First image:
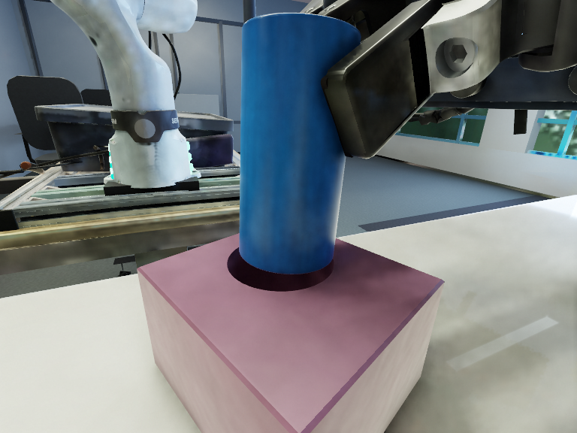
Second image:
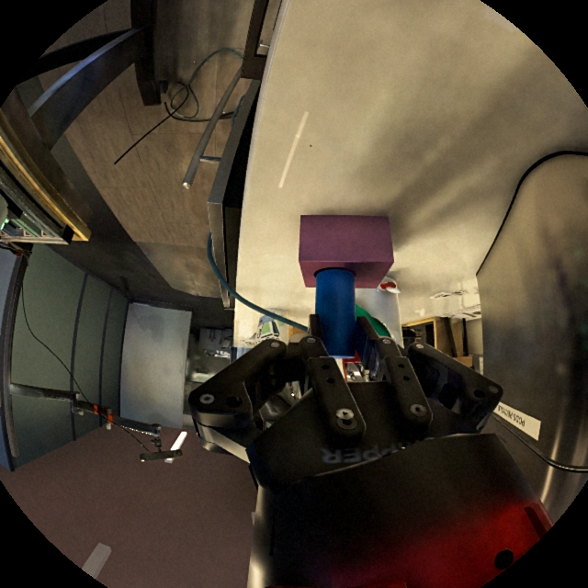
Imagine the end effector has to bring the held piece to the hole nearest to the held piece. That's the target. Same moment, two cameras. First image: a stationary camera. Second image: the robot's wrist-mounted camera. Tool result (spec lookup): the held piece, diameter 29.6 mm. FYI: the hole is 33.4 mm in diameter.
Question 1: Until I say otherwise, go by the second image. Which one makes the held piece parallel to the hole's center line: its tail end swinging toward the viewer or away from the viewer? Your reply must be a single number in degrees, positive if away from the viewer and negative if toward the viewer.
+4

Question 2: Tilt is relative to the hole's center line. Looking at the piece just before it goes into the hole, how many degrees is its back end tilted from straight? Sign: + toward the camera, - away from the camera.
+4°

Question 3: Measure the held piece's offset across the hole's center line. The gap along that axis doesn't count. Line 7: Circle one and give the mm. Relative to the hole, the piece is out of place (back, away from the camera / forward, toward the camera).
Forward, toward the camera, 2.2 mm

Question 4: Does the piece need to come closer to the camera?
No.

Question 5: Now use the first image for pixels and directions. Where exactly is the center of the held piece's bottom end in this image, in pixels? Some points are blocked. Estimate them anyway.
(286, 251)

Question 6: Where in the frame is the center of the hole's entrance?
(280, 259)

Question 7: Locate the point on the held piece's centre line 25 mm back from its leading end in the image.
(291, 173)

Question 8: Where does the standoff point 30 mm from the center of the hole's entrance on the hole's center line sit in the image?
(282, 165)

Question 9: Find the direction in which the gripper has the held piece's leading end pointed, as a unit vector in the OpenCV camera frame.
[-0.07, 0.95, 0.32]

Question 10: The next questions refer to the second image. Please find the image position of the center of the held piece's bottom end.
(335, 276)

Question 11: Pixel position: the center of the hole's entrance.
(335, 275)

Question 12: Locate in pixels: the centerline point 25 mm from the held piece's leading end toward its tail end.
(335, 308)

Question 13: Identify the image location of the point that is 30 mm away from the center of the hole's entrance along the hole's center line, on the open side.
(334, 313)

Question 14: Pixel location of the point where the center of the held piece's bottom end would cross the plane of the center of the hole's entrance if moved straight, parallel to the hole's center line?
(335, 274)

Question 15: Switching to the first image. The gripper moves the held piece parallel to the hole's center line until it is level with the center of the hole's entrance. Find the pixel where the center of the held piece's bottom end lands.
(286, 257)
